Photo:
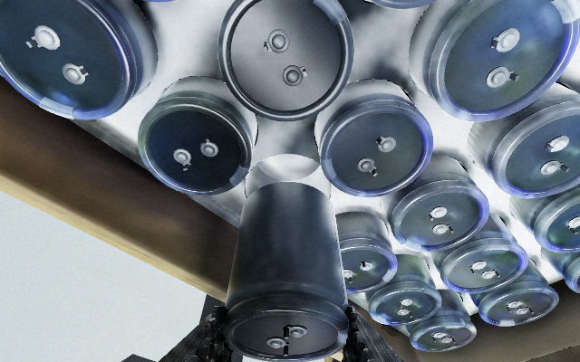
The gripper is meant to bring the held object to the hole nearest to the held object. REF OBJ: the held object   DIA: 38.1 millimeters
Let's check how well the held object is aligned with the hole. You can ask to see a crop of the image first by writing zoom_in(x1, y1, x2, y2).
zoom_in(100, 0, 450, 350)
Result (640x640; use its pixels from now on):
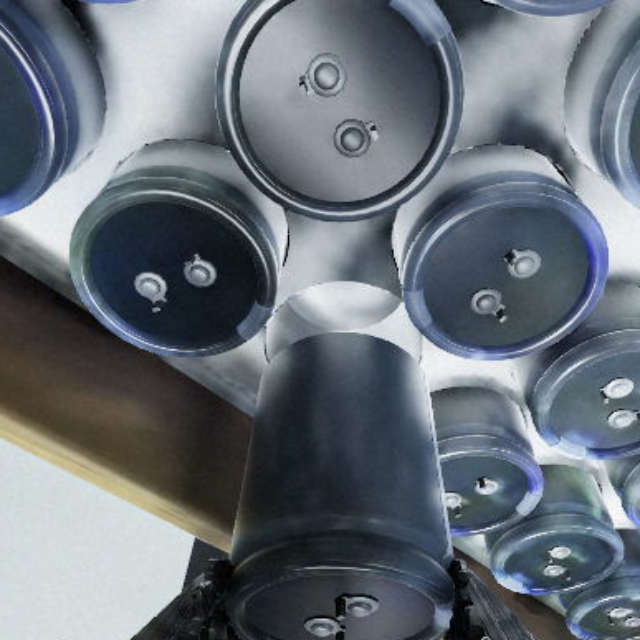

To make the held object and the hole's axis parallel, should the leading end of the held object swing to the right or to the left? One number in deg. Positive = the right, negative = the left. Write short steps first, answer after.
Leading end at (344, 391)
50 mm back along its center line: (340, 622)
If it were straight, that would be at (341, 613)
The difference has a component of 1.2 px to the left
At about 6.35 px/mm, that's 1.2 / 6.35 = 0.2 mm
Its rear end leans asin(0.2 / 50) = 0° that way
So: 0

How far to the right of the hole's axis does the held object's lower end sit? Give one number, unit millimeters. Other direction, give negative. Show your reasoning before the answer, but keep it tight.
Leading end at (344, 391), hole at (343, 349)
Gap along the axis ≈ 14.9 mm
Pushed straight in, it lands at (344, 350)
Its miss has a component of 0.7 px to the right
Scale that way ≈ 3.98 px/mm
Offset = 0.7 / 3.98 = 0.2 mm
So: 0.2

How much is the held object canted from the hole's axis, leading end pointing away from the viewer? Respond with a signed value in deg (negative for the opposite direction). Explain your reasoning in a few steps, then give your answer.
If it were straight, the held object would be seen about 43° from end-on
It's seen about 47° from end-on
Its rear end leans 47 - 43 = 4° away from the viewer, so its leading end points toward the viewer
So: -4
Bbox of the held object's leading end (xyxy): [260, 328, 428, 443]
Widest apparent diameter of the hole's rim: 157 px
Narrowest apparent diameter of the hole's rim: 122 px
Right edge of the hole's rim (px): (422, 350)
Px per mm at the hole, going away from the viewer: 3.1
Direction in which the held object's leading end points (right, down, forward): [0.01, -0.65, 0.76]
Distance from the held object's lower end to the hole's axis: 0.4 mm
